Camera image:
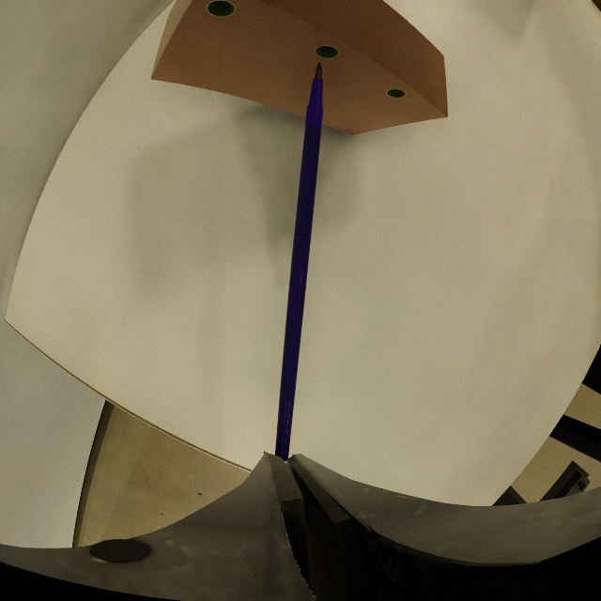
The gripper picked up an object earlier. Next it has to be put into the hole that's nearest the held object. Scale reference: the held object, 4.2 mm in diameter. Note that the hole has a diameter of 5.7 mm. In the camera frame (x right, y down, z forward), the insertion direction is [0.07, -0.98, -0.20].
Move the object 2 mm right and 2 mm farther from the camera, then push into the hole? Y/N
No. That move goes the wrong way. Move the object 2 mm right and 2 mm closer to the camera. Then guide it straight in.

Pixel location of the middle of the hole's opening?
(326, 52)

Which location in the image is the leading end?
(319, 63)

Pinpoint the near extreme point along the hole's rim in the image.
(327, 46)

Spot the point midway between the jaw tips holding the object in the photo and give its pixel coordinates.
(281, 451)

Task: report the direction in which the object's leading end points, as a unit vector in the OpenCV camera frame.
[0.10, -0.97, -0.20]

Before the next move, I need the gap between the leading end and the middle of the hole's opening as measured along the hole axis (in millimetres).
3

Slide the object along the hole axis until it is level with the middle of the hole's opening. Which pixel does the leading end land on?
(320, 55)

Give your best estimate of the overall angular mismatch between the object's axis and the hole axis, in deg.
1
